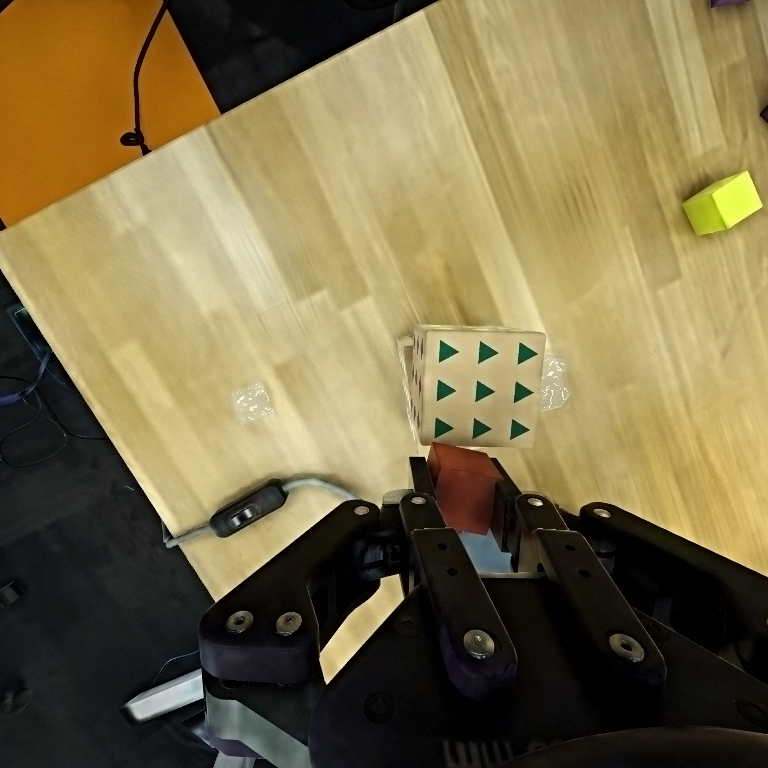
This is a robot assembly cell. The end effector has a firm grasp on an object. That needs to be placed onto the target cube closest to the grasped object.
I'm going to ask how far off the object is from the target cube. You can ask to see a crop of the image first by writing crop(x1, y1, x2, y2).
crop(250, 250, 690, 690)
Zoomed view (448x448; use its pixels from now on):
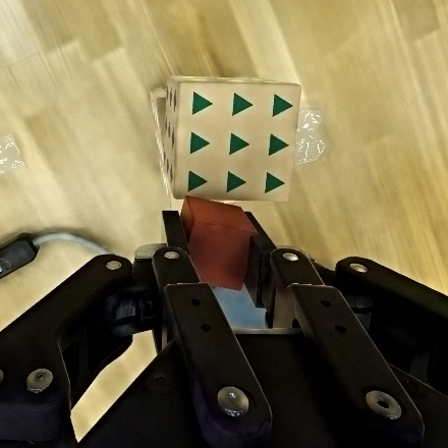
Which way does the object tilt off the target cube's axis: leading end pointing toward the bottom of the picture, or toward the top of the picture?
Up
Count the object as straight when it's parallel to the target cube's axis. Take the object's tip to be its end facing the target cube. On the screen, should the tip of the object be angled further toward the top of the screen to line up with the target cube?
No
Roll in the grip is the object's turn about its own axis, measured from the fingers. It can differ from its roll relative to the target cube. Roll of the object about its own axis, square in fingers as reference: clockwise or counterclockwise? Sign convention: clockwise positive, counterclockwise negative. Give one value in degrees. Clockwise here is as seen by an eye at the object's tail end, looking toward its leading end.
+12
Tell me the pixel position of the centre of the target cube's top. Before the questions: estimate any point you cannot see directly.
[236, 144]
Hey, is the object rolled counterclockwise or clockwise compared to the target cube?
Clockwise
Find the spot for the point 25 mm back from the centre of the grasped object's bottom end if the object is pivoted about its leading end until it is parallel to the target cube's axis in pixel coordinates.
[218, 254]
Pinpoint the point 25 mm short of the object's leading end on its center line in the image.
[217, 255]
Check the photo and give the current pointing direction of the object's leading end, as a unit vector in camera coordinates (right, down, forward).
[0.00, -0.23, 0.97]
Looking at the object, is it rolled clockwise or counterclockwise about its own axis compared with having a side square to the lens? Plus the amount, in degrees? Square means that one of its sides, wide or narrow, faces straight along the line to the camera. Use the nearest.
Clockwise, 35°
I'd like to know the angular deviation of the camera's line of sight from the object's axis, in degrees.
28°
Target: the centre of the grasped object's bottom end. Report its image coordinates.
[205, 226]
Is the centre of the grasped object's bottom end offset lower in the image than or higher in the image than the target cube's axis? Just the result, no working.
Lower
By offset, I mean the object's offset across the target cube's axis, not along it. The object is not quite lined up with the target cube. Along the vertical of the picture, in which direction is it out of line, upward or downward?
Downward
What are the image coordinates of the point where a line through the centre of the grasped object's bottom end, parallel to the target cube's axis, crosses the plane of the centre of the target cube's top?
[203, 219]
